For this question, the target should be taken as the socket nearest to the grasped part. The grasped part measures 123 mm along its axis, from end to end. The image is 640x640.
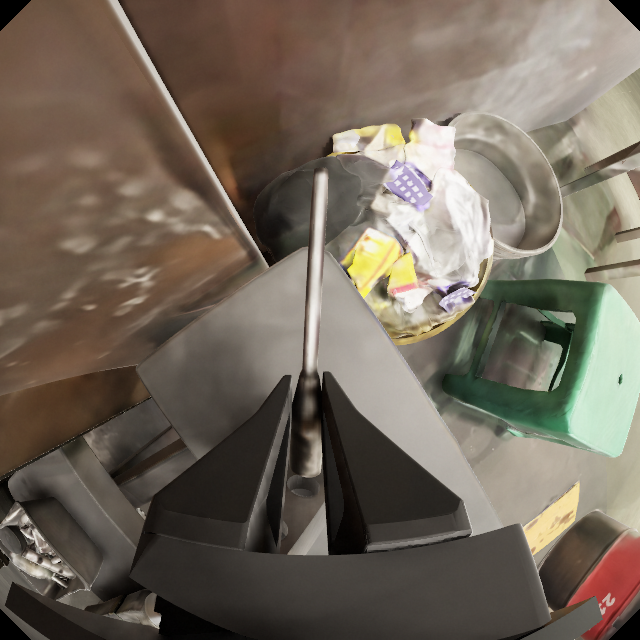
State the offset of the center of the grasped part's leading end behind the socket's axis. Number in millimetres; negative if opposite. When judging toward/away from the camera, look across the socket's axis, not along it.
4.9
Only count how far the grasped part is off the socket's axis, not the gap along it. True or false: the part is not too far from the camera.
False
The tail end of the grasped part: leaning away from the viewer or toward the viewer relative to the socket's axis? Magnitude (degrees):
4.7° away
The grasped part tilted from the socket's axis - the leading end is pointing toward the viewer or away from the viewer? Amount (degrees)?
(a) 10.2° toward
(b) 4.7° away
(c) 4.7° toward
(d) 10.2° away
c
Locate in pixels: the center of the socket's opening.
x=303, y=485
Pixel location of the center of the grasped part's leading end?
x=305, y=468
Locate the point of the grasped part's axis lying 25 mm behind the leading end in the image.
x=307, y=423
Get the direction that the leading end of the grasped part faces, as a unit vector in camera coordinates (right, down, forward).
[-0.06, 0.97, 0.23]
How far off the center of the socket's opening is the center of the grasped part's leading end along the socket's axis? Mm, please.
6.6 mm
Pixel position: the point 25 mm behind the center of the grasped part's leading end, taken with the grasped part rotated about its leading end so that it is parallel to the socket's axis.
x=307, y=426
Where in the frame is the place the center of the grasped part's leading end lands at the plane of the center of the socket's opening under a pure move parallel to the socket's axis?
x=304, y=477
